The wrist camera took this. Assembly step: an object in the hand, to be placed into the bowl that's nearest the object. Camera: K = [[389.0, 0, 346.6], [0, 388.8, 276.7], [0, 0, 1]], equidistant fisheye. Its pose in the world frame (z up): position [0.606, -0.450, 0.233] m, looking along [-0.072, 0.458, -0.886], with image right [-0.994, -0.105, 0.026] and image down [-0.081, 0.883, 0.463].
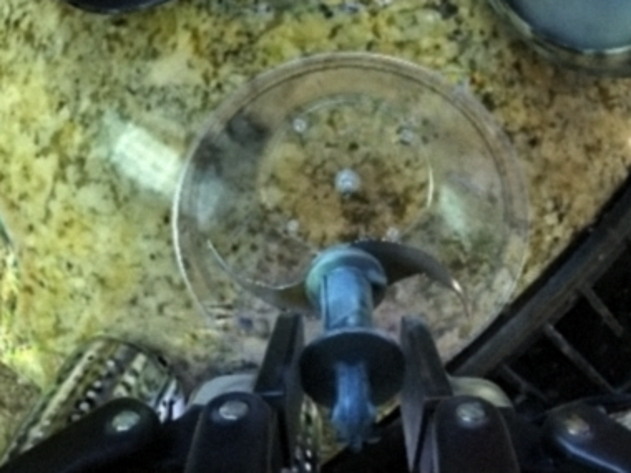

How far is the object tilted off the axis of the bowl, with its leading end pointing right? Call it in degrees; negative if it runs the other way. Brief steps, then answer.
Leading end at (345, 274)
50 mm back along its center line: (346, 362)
If it were straight, that would be at (350, 361)
The difference has a component of 4.3 px left
At about 3.81 px/mm, that's 4.3 / 3.81 = 1.1 mm
Its tail end leans asin(1.1 / 50) = 1° that way, so its leading end points right
Final answer: 1
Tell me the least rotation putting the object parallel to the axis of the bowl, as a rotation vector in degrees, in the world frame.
[1, -1, 0]
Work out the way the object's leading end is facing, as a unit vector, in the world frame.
[-0.02, -0.01, -1.00]
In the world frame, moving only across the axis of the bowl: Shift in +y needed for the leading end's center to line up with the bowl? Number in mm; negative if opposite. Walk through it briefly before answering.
Move right ≈ 3.3 mm, along [-0.98, -0.17, 0.00]
Move away from the camera ≈ -10.5 mm, along [-0.17, 0.98, 0.00]
y: 3.3 × -0.17 + -10.5 × 0.98 = -10.9 mm
Final answer: -10.9
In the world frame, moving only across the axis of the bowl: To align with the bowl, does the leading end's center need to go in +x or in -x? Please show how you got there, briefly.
Move right ≈ 3.3 mm, along [-0.98, -0.17, 0.00]
Move away from the camera ≈ -10.5 mm, along [-0.17, 0.98, 0.00]
x: 3.3 × -0.98 + -10.5 × -0.17 = -1.4 mm
Final answer: -x
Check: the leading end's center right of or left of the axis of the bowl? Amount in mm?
left, 3.3 mm
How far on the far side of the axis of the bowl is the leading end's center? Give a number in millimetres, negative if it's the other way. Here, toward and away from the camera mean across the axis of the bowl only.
10.5
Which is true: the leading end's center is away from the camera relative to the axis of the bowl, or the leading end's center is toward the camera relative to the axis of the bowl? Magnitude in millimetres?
away, 10.5 mm
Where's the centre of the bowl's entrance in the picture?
(353, 246)
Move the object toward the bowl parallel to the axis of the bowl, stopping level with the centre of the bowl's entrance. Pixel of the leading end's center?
(345, 273)
